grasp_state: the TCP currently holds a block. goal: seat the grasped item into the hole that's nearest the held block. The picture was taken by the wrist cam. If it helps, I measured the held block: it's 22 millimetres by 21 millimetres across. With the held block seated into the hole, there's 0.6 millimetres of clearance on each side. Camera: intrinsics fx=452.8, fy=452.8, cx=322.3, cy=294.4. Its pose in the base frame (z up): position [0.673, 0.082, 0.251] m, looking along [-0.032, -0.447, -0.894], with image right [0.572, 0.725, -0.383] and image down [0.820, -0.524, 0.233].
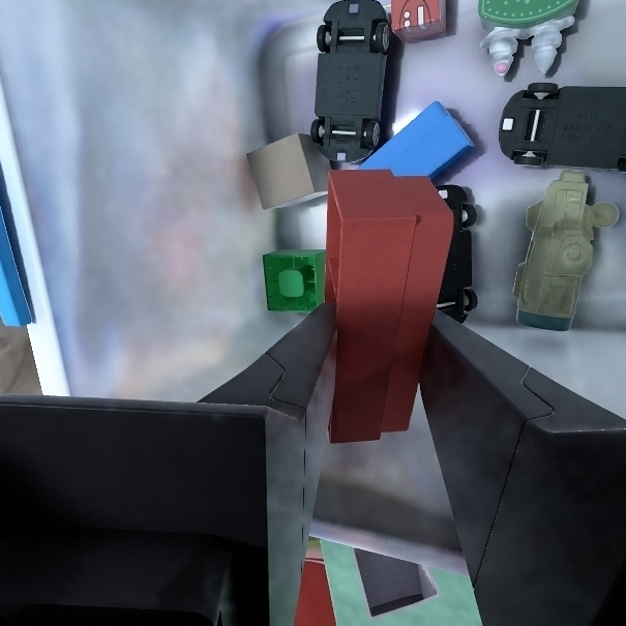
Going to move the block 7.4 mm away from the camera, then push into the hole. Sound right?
Not yet. That move goes the wrong way. Swing the block's back end 11° left and 11° away from the camera, pivoting on its leading end. Roll it 6° counterclockwise, as seen from its back end. Shift the block 7.4 mm toward the camera. Then slide it straight in.
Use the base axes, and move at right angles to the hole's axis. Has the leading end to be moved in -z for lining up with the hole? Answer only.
no
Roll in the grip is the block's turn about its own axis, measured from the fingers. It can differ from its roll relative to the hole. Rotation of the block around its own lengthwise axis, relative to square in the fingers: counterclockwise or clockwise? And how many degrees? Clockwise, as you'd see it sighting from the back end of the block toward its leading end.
counterclockwise, 8°
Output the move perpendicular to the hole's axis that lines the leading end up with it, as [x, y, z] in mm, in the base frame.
[3.2, 1.3, 6.6]
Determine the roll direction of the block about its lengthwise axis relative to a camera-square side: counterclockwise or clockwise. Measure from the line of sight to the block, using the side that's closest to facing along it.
counterclockwise
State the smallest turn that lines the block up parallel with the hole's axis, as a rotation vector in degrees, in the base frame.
[1, -6, 14]
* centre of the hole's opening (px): (393, 570)
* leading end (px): (362, 408)
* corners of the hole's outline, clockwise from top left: (353, 548), (412, 530), (438, 595), (371, 617)
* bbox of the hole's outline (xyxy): [353, 530, 438, 617]
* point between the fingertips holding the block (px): (368, 325)
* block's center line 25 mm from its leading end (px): (369, 344)
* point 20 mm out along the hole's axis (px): (386, 534)
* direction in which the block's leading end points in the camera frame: [-0.02, 0.79, 0.61]
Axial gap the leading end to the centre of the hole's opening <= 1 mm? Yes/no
no
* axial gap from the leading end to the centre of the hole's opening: 66.5 mm
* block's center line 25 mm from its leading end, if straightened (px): (348, 335)
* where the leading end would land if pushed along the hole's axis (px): (389, 549)
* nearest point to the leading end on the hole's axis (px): (365, 426)
